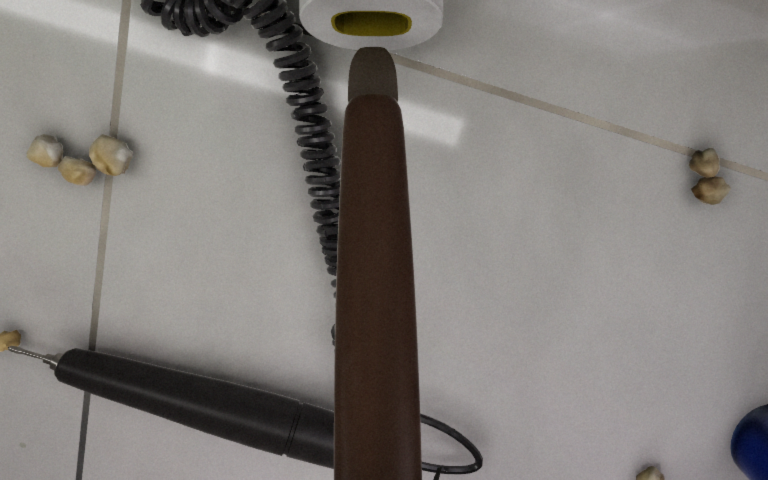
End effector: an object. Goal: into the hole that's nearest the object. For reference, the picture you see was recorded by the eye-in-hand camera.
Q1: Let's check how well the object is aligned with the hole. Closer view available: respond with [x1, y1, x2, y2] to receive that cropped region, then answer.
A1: [220, 0, 470, 250]
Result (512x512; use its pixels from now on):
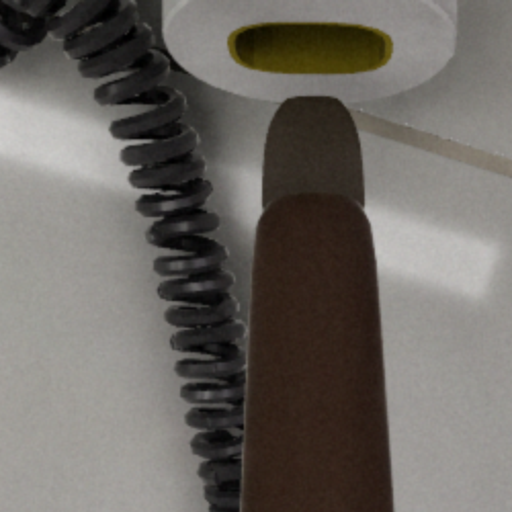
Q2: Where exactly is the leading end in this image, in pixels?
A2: (312, 98)
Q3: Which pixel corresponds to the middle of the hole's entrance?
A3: (310, 49)
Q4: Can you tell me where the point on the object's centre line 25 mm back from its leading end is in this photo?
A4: (313, 224)
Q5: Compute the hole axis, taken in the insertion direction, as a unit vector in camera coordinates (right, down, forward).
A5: [0.01, -1.00, -0.03]
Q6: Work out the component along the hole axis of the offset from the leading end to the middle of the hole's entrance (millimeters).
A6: 5.7
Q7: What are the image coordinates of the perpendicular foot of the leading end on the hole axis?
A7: (310, 87)
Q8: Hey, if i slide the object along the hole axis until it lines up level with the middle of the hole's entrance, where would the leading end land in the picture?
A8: (312, 61)
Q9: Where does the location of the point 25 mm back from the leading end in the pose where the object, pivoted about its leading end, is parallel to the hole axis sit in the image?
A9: (310, 260)
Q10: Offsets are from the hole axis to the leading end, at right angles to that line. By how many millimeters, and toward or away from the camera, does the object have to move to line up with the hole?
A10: 4.1 mm toward the camera.
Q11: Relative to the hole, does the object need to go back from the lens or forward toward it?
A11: Forward toward the lens, 4.1 mm.
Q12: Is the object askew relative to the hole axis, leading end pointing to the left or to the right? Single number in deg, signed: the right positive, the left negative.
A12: -1
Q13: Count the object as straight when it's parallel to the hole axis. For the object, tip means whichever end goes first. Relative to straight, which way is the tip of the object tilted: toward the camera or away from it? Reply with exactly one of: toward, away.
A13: away
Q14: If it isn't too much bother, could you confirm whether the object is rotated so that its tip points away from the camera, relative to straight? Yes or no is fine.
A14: Yes
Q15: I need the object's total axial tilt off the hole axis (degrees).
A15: 27
